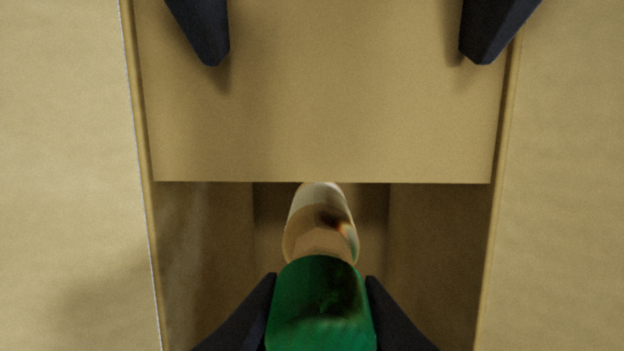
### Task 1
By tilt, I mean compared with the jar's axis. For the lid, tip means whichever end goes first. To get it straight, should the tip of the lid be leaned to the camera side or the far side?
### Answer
Lean it 8° to the far side.
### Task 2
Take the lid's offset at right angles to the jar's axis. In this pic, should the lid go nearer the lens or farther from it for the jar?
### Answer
Farther
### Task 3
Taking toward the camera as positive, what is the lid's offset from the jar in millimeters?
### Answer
1.7 mm
